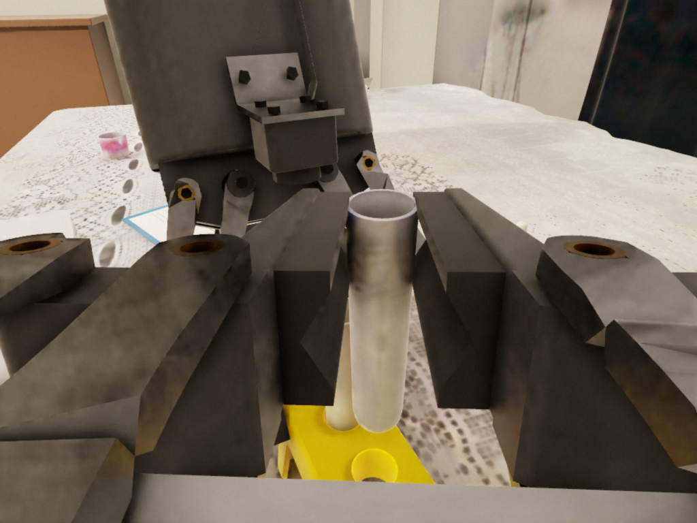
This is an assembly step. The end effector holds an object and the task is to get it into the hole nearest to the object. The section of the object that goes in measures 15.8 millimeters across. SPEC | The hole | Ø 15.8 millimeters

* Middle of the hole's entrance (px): (374, 469)
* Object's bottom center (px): (377, 418)
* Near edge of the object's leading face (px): (376, 436)
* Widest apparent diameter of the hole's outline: 44 px
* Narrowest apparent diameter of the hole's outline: 40 px
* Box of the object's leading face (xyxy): [356, 401, 397, 436]
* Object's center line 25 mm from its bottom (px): (378, 362)
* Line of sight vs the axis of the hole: 33°
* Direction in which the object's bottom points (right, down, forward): [0.02, 0.84, 0.54]
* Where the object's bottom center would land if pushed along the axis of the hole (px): (374, 474)
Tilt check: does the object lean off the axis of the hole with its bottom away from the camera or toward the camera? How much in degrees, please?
1° away
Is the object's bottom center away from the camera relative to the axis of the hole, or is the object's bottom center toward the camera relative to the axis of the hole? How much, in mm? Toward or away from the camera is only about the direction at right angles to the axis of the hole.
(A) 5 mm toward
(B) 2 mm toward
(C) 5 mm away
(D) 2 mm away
B
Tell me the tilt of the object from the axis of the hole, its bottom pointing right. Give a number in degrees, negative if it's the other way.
1
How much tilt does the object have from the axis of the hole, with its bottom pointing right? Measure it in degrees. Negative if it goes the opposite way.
1
